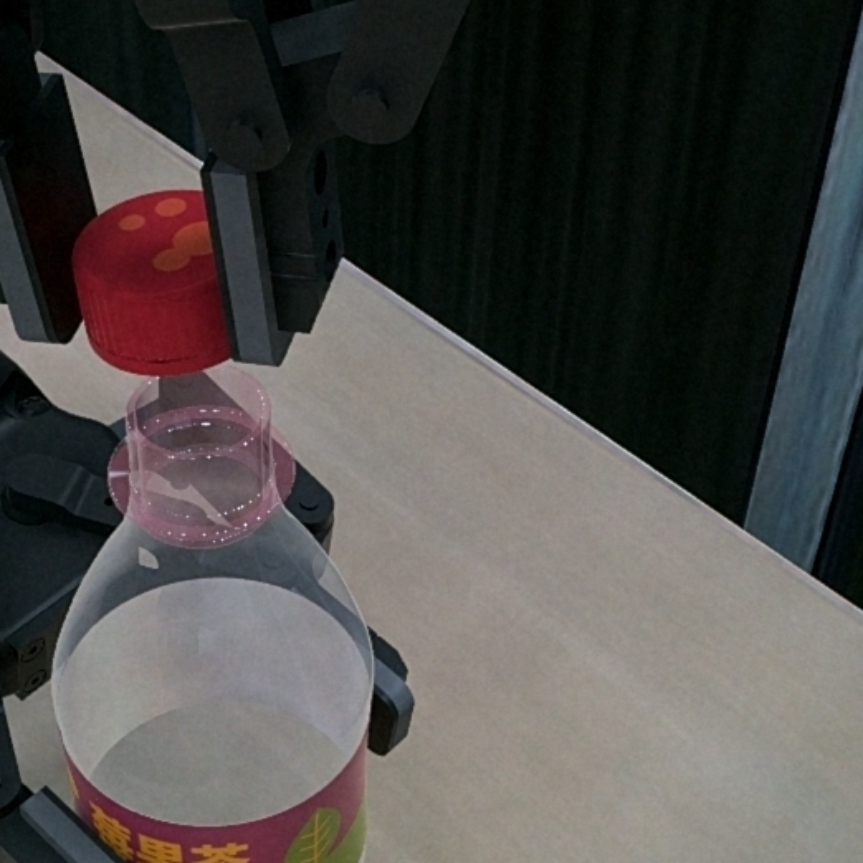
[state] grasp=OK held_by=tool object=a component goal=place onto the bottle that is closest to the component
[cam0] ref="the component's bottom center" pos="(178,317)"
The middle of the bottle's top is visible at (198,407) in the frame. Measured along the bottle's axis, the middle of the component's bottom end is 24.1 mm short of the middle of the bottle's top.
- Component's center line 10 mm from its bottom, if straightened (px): (174,268)

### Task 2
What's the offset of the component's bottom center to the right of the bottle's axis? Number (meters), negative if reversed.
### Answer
-0.0018

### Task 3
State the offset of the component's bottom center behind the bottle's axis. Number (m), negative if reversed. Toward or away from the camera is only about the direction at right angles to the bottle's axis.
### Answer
-0.0046

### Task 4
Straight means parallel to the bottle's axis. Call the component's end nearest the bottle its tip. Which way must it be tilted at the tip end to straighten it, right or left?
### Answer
left

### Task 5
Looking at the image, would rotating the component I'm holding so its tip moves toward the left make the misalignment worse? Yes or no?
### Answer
No
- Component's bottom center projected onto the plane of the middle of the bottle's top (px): (189,427)
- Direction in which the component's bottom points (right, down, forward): [0.09, 0.77, 0.64]

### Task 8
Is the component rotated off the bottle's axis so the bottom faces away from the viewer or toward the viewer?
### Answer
Toward
